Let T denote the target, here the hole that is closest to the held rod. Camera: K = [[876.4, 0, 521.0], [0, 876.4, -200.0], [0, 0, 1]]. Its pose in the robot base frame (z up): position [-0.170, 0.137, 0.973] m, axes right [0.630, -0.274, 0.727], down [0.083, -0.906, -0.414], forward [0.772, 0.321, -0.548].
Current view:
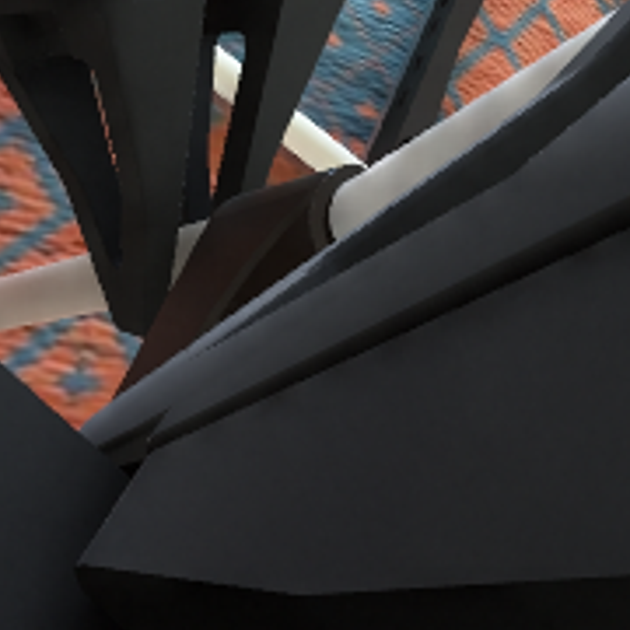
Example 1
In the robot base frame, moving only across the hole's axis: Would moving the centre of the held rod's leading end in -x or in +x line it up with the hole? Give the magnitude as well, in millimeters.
+x, 0.1 mm
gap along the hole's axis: 2.8 mm
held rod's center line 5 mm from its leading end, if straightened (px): (381, 213)
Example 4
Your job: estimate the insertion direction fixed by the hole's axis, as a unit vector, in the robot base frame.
[0.00, 0.00, -1.00]
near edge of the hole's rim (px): (323, 228)
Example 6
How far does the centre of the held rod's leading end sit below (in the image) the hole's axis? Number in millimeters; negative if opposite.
-0.2
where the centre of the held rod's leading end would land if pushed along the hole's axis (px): (353, 219)
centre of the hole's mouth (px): (354, 221)
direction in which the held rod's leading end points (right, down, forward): [-0.61, 0.56, 0.56]
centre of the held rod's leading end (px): (363, 217)
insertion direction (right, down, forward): [-0.73, 0.41, 0.55]
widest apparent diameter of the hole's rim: 83 px
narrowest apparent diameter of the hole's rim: 61 px
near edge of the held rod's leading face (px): (330, 226)
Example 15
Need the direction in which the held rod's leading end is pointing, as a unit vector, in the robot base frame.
[0.10, -0.16, -0.98]
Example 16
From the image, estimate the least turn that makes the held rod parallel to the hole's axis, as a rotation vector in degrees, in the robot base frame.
[9, 6, 0]
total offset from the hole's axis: 0.2 mm
